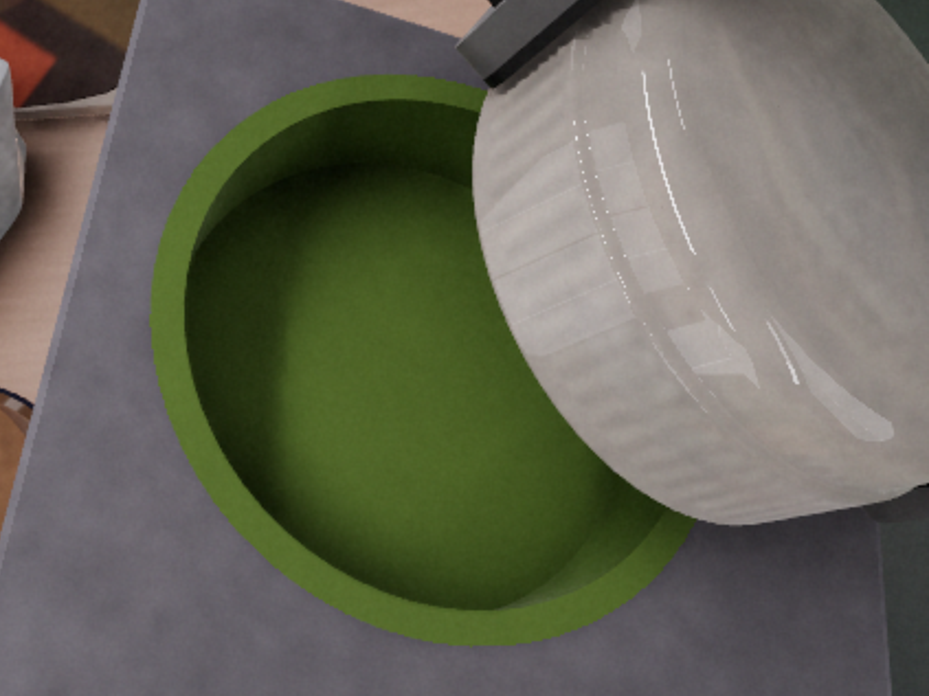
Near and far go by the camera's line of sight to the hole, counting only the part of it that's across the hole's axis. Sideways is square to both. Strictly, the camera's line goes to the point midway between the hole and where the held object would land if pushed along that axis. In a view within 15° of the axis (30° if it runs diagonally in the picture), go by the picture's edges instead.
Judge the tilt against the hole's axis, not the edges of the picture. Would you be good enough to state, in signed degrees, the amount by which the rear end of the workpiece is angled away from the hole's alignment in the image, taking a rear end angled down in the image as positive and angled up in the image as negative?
+9°
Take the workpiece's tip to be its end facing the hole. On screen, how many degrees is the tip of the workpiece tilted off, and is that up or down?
9°, up
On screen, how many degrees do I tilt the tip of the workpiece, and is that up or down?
9°, down
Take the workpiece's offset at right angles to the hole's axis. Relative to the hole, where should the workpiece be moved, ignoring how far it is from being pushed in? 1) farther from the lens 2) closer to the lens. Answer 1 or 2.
2
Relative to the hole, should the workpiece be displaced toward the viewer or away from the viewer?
Toward the viewer
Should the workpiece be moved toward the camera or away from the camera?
toward the camera
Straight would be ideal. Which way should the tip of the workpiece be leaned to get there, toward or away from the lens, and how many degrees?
Away from the lens, 12°
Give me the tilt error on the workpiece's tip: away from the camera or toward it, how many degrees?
Toward the camera, 12°
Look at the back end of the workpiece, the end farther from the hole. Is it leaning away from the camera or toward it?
Away
